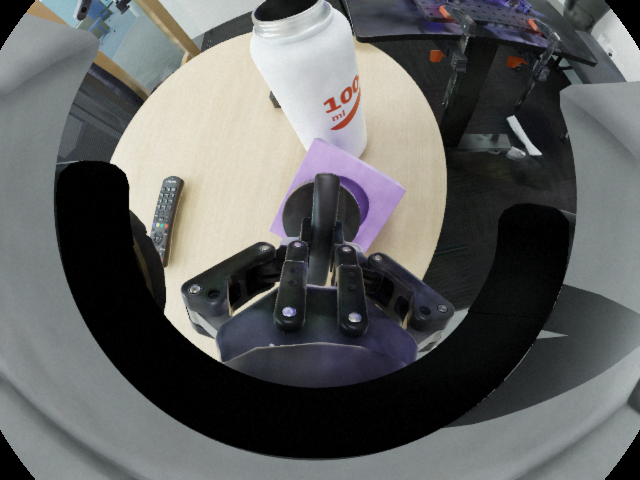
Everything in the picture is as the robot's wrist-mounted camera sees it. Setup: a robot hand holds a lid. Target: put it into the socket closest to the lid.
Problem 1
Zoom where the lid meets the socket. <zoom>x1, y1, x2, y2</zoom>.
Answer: <zoom>220, 120, 390, 290</zoom>
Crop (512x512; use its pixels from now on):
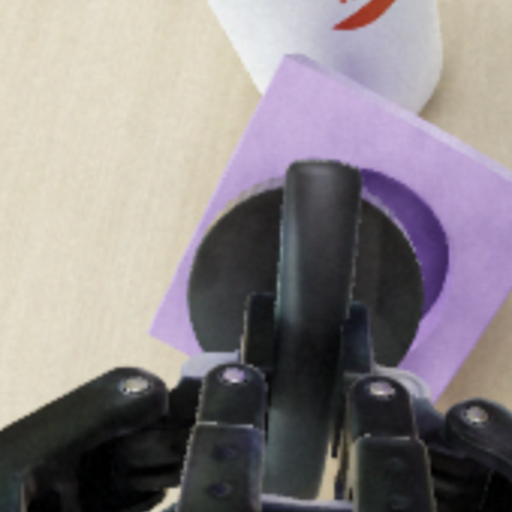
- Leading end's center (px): (305, 280)
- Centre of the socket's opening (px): (344, 272)
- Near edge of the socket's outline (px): (376, 171)
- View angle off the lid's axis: 18°
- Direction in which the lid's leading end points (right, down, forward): [0.01, -0.41, 0.91]
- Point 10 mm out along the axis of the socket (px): (342, 282)

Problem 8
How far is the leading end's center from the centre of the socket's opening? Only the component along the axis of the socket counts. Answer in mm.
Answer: Hard to tell from this far: probably 0 to 20 mm. A closer look would help.
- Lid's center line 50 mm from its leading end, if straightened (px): (282, 341)
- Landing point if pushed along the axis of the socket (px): (310, 267)
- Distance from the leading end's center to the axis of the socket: 11 mm
